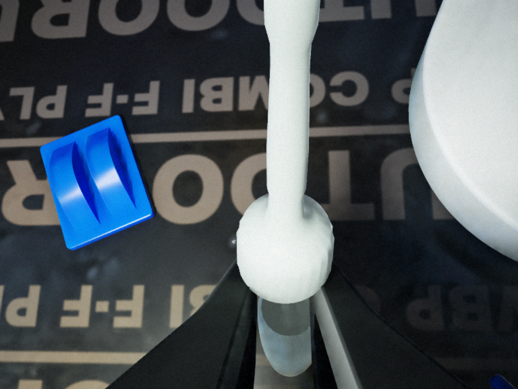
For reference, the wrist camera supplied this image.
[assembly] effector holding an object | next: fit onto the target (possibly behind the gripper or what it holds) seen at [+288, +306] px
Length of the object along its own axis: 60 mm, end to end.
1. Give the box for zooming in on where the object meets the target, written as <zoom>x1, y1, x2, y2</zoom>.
<zoom>170, 170, 360, 360</zoom>
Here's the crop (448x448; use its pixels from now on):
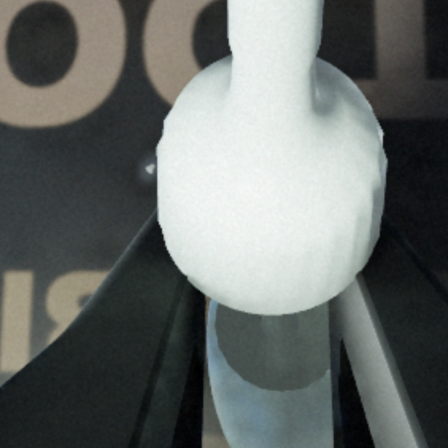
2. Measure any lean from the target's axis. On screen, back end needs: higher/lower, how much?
Lower, 15.8°
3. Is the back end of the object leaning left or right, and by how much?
Right, 4.1°
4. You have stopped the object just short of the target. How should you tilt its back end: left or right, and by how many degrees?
Left, 4.1°
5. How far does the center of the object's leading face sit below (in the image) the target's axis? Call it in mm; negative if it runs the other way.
-7.4
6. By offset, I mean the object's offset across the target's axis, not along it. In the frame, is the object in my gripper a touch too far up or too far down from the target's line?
up
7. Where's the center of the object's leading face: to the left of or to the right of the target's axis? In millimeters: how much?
0.7 mm right
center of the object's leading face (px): (269, 209)
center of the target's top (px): (279, 321)
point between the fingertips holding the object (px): (266, 234)
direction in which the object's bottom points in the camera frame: [0.03, 0.53, 0.85]
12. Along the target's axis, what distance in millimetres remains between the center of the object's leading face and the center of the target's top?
Hard to tell when looking along the axis: about 24 to 37 mm. A look from the side would help.
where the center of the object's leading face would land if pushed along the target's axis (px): (284, 248)
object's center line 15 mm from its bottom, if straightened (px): (257, 176)
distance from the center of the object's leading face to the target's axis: 7.4 mm
